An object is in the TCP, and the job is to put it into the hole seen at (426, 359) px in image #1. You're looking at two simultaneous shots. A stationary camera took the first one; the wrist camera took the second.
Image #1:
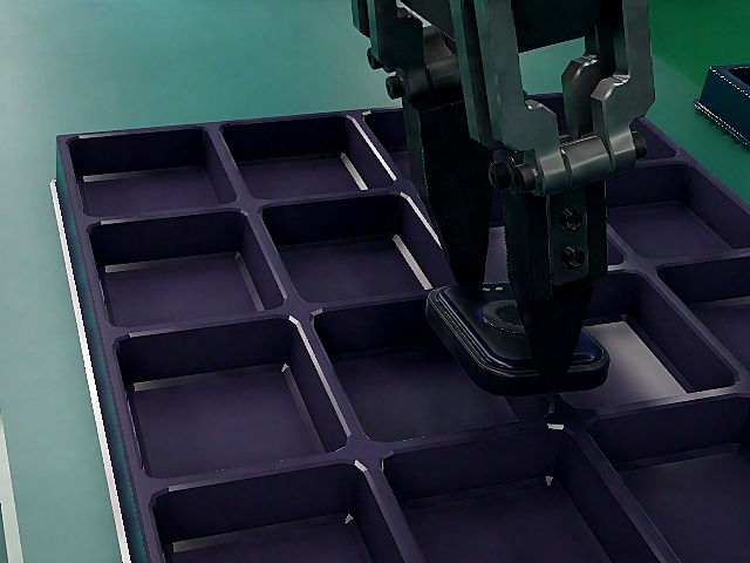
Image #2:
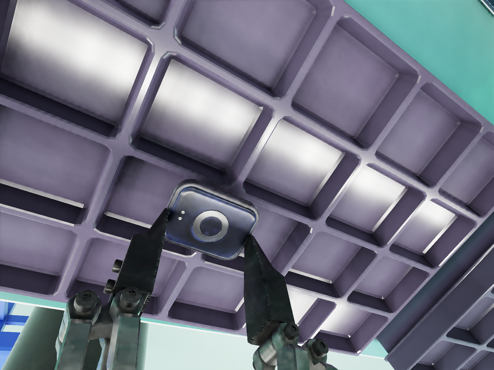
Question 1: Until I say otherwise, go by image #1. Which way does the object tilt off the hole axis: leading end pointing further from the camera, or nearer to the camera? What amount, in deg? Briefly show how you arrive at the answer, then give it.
If it were straight, the object would be seen about 56° from end-on
It's seen about 62° from end-on
Its back end leans 62 - 56 = 6° further from the camera, so its leading end points nearer to the camera
Answer: 6° nearer
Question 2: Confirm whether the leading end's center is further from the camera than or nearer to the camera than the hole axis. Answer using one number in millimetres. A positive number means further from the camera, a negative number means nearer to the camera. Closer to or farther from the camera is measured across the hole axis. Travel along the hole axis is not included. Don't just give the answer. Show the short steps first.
Image #1: leading end at (512, 348), hole at (426, 359)
Image #2: leading end at (209, 217), hole at (161, 211)
Let g be the gap along the axis, d the offset away from image #1's camera, and s the offset to the right in image #1
s ≈ 24.4 mm
In image #1 it looks 4.9 mm out along the axis: 0.82 g + 0.57 d - 0.02 s = 4.9
In image #2 it looks 2.2 mm out along the axis: 0.53 g - 0.58 d - 0.63 s = 2.2
Solving: g = 16.9 mm, d = -14.9 mm
Answer: -14.9
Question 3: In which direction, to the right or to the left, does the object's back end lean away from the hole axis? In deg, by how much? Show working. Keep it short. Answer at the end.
Leading end at (512, 348)
10 mm back along its center line: (517, 317)
If it were straight, that would be at (516, 318)
The difference has a component of 1.6 px to the right
At about 3.66 px/mm, that's 1.6 / 3.66 = 0.4 mm
Its back end leans asin(0.4 / 10) = 2° that way, so its leading end points to the left
Answer: 2° right
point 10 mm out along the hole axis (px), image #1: (428, 331)
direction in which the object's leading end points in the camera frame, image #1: [-0.10, 0.89, 0.44]
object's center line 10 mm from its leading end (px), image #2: (210, 226)
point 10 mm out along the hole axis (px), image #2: (161, 220)
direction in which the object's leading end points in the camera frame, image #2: [-0.18, -0.35, 0.92]
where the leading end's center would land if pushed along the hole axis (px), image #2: (207, 203)
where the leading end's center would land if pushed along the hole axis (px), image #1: (506, 397)
